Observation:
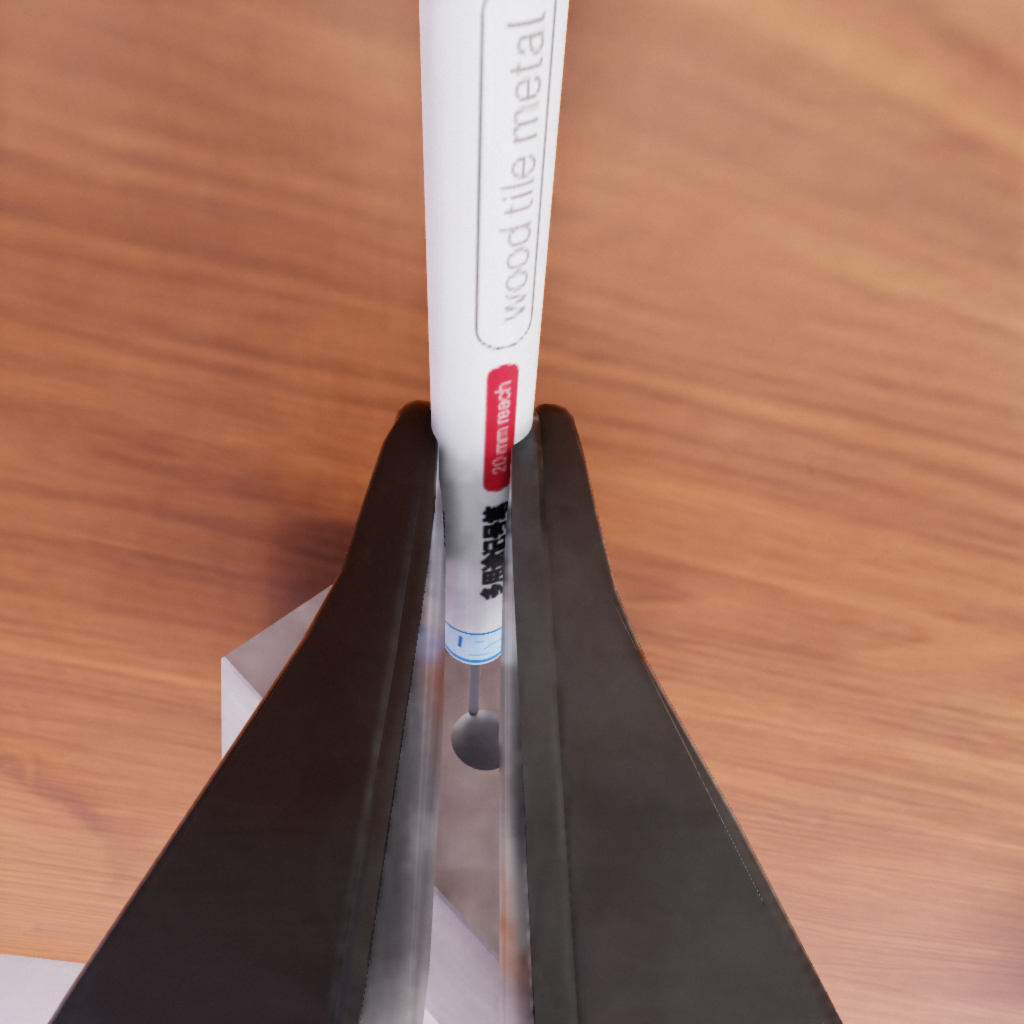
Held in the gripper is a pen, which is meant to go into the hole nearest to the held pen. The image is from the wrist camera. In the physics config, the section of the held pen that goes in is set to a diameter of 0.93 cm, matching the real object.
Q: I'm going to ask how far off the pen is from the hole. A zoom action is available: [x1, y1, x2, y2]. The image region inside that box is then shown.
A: [330, 630, 580, 880]
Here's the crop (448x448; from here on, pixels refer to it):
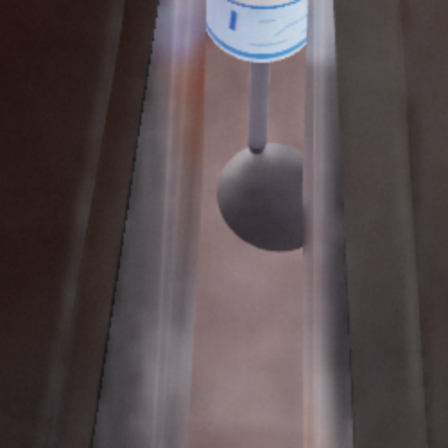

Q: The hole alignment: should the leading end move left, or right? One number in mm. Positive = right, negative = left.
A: +3.1

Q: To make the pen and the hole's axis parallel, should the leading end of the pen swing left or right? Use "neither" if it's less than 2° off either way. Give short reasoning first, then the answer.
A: Leading end at (257, 150)
20 mm back along its center line: (260, 34)
If it were straight, that would be at (301, 34)
The difference has a component of 37.8 px left
At about 12.58 px/mm, that's 37.8 / 12.58 = 3.0 mm
Its tail end leans asin(3.0 / 20) = 9° that way, so its leading end points right
So: left

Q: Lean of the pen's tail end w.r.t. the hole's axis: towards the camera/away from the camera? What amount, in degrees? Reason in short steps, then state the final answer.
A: Leading end at (257, 150)
20 mm back along its center line: (260, 34)
If it were straight, that would be at (301, 34)
The difference has a component of 14.2 px towards the camera
At about 10.69 px/mm, that's 14.2 / 10.69 = 1.3 mm
Its tail end leans asin(1.3 / 20) = 4° that way, so its leading end points away from the camera
So: 4° towards

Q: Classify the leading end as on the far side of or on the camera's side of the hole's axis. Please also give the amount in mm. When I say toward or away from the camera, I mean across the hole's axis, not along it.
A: 4.0 mm to the camera's side
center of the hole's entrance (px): (275, 196)
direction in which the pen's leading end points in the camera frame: [-0.04, 0.61, 0.79]
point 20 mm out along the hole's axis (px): (317, 93)
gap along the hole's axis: 14.1 mm
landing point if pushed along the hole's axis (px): (230, 220)
